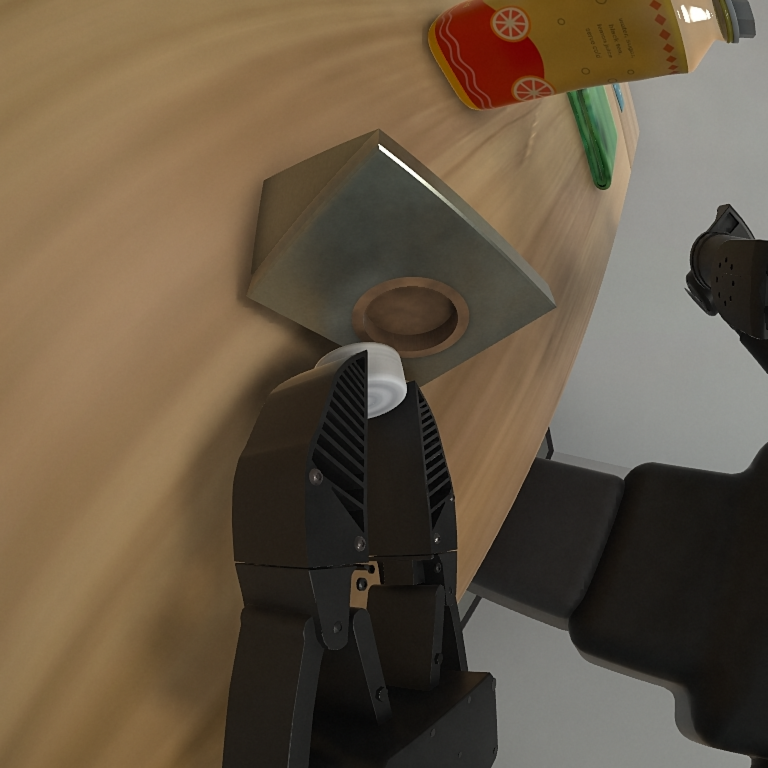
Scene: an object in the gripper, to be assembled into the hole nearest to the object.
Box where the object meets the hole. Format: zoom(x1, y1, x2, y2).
zoom(110, 140, 460, 490)
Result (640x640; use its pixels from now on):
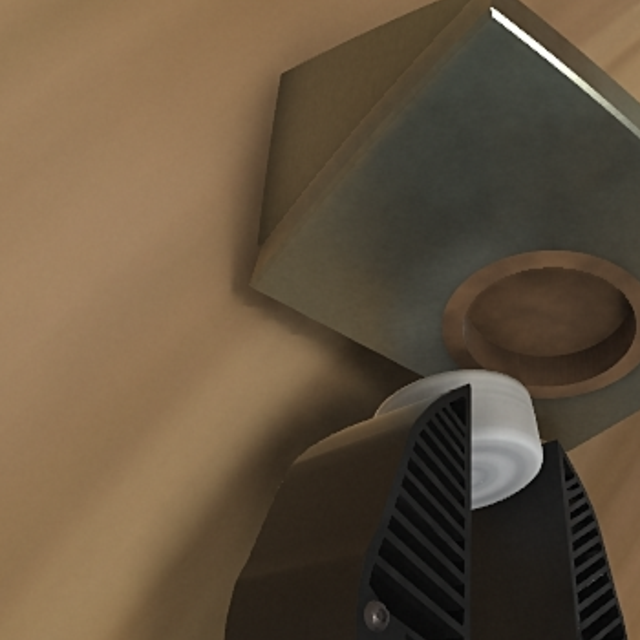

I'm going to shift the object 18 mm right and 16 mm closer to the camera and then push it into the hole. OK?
Not yet. Tilt the object's back end 13° left and 4° closer to the camera, pivoting on its leading end. Then make that move, and guide it straight in.
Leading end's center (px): (451, 417)
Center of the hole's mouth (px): (549, 332)
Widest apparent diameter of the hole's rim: 174 px
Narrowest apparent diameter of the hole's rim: 119 px
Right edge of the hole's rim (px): (635, 333)
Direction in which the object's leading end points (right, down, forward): [-0.22, -0.85, 0.48]
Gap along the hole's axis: 8 mm
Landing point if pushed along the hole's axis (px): (453, 384)
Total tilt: 13°
